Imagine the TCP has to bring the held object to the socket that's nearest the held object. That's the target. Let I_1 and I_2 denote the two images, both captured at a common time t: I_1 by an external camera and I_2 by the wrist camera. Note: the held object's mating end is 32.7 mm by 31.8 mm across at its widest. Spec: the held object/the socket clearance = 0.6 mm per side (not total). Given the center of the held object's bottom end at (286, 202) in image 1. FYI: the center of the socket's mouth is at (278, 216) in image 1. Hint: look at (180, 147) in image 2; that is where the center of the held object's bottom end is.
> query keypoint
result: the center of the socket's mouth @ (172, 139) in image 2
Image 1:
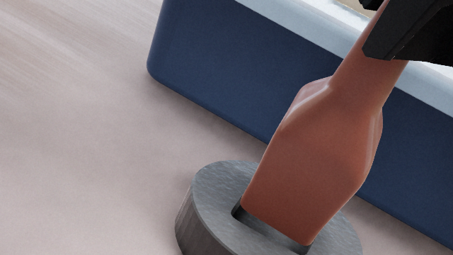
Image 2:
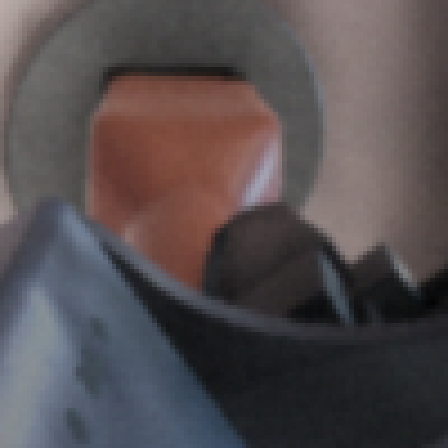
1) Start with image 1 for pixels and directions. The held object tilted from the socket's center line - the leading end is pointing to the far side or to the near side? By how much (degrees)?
Far side, 13.3°
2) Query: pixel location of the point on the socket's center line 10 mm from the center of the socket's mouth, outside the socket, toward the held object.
(289, 196)
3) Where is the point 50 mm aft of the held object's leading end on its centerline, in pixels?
(344, 111)
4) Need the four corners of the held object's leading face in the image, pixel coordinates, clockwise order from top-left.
(265, 157), (333, 198), (309, 251), (235, 207)
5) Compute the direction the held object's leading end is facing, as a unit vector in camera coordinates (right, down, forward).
[-0.34, 0.68, 0.65]
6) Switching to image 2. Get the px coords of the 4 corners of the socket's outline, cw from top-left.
(101, 63), (249, 67), (239, 211), (91, 213)
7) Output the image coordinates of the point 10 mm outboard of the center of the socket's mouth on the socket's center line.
(183, 149)
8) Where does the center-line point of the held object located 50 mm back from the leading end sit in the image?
(184, 227)
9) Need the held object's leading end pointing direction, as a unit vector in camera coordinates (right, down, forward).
[-0.08, -0.11, 0.99]
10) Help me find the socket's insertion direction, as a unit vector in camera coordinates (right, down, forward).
[-0.31, -0.06, 0.95]
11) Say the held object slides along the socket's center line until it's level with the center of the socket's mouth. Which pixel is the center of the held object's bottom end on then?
(171, 140)
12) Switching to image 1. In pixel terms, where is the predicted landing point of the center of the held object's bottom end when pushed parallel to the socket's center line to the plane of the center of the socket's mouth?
(278, 216)
